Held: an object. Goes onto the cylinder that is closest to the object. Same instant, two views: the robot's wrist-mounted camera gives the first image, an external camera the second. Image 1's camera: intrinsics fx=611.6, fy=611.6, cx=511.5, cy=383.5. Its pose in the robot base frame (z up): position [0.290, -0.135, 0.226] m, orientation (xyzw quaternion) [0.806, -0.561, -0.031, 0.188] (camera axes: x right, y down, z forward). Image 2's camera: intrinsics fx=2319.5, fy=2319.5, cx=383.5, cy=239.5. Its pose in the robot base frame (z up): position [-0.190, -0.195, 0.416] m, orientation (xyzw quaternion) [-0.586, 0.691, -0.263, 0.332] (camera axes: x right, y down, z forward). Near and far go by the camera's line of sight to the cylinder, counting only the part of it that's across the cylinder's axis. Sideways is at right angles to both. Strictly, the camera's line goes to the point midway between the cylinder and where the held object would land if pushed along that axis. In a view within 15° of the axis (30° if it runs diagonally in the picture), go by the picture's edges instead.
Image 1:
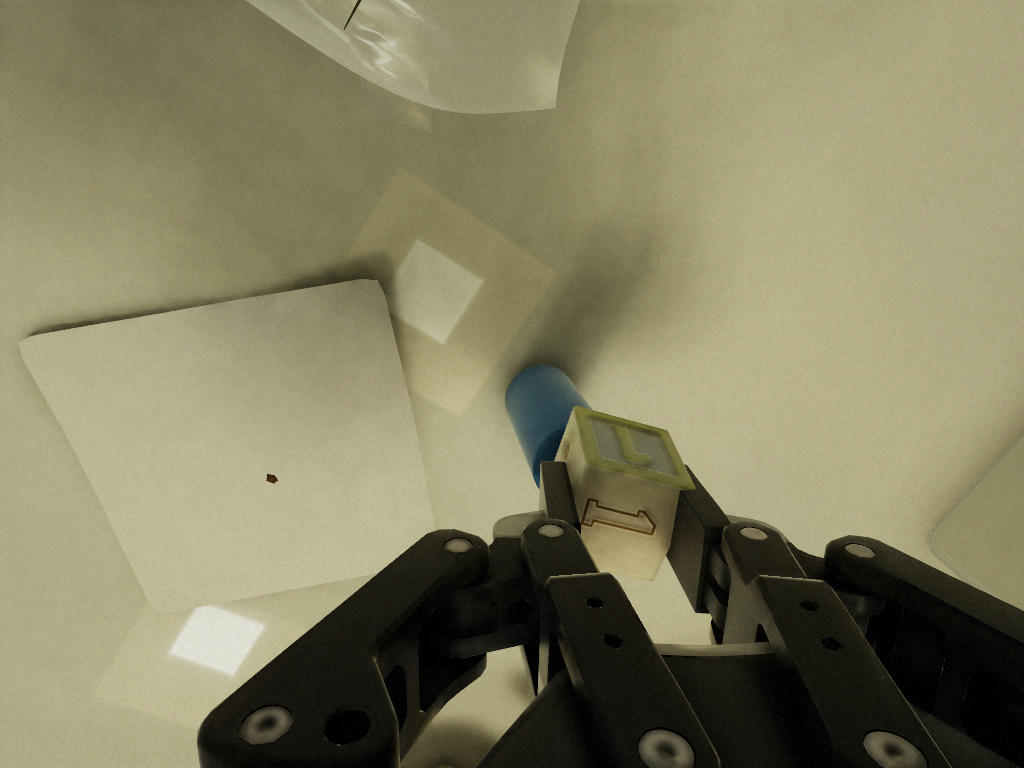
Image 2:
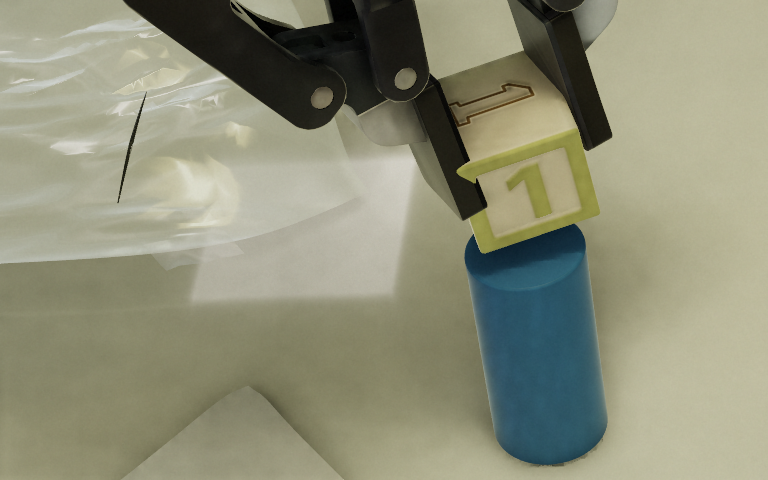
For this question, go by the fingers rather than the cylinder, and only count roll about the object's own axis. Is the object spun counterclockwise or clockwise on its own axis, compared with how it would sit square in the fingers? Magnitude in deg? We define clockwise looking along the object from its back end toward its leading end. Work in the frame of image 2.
Clockwise, 14°
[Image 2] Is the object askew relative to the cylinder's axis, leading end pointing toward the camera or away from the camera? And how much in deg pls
Away, 7°
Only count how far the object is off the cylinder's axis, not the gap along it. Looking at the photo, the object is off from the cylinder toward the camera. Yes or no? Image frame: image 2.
No
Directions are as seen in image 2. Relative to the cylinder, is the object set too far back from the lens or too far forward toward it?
Too far back from the lens, 8 mm.
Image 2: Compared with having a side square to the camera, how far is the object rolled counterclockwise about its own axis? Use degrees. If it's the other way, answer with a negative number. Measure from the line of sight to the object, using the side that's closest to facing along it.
4
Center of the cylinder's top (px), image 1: (577, 465)
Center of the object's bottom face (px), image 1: (604, 460)
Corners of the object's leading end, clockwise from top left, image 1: (573, 404), (669, 427), (632, 512), (542, 492)
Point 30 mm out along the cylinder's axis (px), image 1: (607, 517)
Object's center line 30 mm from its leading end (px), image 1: (622, 523)
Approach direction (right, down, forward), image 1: [-0.16, -0.34, 0.93]
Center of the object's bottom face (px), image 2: (524, 192)
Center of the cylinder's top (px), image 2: (524, 248)
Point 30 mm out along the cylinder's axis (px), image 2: (509, 149)
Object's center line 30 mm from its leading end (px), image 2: (497, 104)
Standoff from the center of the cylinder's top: 10 mm
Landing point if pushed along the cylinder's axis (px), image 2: (529, 225)
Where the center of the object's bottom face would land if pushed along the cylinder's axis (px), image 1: (594, 445)
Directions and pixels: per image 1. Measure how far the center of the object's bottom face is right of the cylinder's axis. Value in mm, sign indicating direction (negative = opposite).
8
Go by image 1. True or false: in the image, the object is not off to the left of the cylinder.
True
